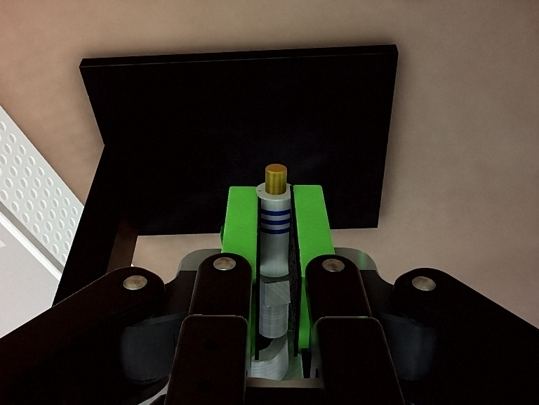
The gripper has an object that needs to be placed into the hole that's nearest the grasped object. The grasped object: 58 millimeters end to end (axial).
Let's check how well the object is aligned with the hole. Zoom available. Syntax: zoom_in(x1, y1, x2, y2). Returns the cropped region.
zoom_in(170, 230, 330, 390)
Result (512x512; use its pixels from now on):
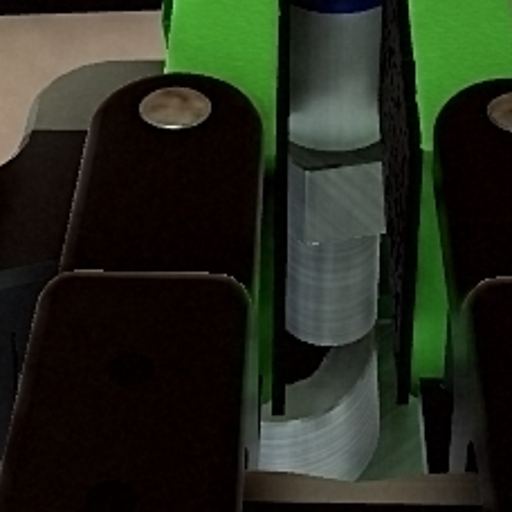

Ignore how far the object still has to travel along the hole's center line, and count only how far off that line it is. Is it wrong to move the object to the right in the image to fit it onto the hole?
Yes

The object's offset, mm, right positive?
5.2 mm

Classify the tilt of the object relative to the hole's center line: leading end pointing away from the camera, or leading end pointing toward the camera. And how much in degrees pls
toward, 14°

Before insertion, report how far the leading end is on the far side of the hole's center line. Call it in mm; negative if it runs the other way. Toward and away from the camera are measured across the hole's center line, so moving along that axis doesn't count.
-0.7

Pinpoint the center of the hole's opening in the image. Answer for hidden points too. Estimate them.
[279, 338]

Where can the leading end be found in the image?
[327, 315]

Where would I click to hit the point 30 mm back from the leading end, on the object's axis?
[333, 70]

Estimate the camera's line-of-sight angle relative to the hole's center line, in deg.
34°

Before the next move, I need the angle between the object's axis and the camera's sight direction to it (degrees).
49°

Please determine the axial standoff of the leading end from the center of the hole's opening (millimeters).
4.4 mm

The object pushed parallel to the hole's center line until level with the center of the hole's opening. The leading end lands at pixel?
[329, 339]

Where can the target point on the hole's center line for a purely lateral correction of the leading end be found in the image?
[276, 314]

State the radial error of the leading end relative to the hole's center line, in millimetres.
5.3 mm
